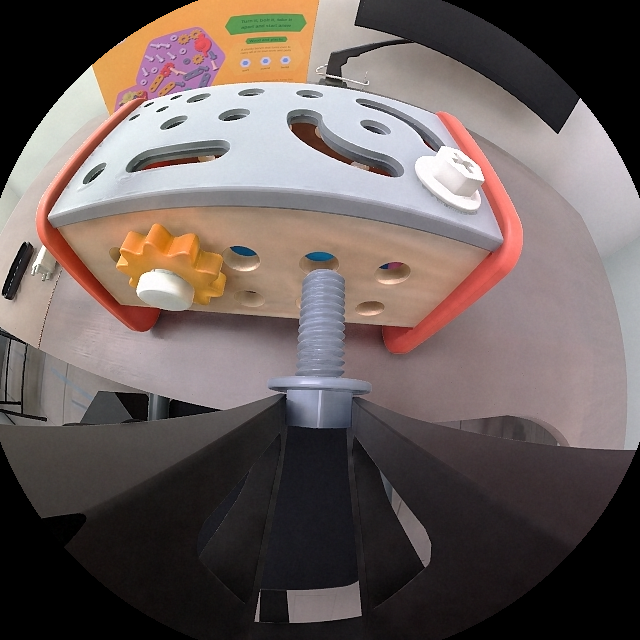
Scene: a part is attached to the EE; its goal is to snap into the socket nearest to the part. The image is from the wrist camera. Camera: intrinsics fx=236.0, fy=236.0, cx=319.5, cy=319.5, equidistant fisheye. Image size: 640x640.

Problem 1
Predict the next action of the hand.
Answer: Tilt the part's rear end 5 deg toward the camera, pivoting on its leading end. Move the part 2.4 mm left and 9.1 mm away from the camera. Then slide it straight in.
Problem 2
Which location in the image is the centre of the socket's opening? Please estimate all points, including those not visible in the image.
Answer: [319, 264]
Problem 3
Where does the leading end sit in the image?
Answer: [325, 278]
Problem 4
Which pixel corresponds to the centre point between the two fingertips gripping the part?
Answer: [318, 412]
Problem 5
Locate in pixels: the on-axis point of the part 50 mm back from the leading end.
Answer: [319, 419]
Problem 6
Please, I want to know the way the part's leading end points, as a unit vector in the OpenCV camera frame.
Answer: [0.04, -0.93, 0.37]
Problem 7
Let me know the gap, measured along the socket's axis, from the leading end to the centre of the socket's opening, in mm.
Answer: 14.0 mm
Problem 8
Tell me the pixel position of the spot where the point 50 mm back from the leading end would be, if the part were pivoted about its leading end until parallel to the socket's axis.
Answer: [323, 419]
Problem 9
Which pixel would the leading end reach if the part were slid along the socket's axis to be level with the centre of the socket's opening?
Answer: [325, 250]
